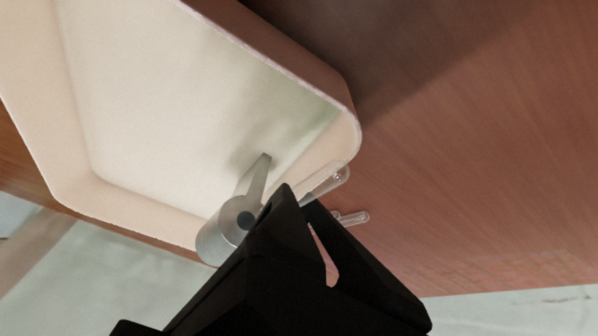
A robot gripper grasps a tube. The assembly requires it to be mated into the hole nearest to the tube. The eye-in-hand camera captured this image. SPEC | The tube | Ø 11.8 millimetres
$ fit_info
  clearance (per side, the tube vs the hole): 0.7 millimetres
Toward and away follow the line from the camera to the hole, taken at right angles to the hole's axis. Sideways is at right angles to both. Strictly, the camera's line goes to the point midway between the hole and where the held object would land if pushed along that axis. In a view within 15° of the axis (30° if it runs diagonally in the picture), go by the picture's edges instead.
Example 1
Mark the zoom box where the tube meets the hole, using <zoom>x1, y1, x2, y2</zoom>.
<zoom>200, 170, 300, 270</zoom>
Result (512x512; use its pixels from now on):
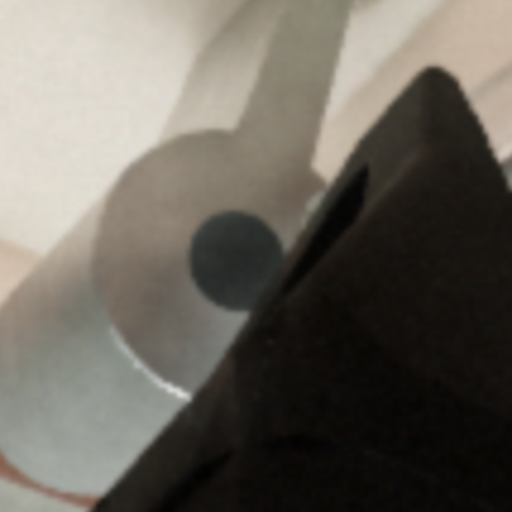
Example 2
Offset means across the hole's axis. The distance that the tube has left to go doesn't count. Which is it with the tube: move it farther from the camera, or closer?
Move it closer to the camera, 9.4 mm.
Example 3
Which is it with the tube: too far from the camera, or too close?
Too far from the camera, 9.4 mm.
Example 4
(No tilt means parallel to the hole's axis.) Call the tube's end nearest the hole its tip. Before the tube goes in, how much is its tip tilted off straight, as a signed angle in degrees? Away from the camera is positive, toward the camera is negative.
+3.8°
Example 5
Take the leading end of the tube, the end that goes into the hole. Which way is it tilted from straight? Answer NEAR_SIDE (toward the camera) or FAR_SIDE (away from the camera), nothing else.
FAR_SIDE
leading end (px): [343, 233]
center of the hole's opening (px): [238, 260]
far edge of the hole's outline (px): [275, 233]
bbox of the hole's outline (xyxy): [188, 211, 286, 312]
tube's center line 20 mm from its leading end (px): [421, 184]
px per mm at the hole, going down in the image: 7.9
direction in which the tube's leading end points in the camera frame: [-0.55, 0.43, 0.72]
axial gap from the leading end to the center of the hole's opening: 8.1 mm
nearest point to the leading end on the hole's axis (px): [266, 238]
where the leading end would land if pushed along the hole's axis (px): [314, 254]
